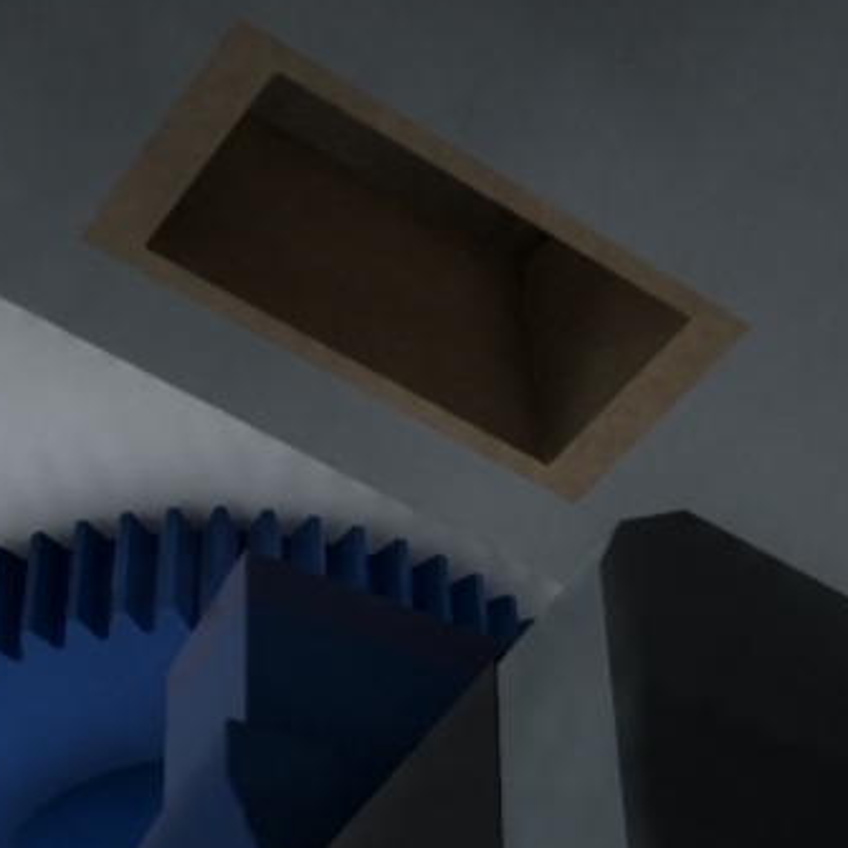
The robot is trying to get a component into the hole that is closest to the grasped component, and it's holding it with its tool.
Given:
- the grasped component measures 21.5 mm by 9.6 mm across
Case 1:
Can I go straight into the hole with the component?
Not yet. Twist the component 8° clockwise, as seen from its tail end. Then guide it straight in.

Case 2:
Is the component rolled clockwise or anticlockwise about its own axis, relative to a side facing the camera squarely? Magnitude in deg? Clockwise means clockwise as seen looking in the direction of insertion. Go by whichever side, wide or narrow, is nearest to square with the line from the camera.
32° clockwise
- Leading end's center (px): (441, 693)
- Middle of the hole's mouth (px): (422, 283)
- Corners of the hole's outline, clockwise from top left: (275, 69), (692, 318), (548, 466), (143, 247)
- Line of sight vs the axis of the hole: 36°

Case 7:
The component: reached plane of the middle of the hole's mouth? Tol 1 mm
No
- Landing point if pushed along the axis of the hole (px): (411, 288)
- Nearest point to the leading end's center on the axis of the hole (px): (454, 687)
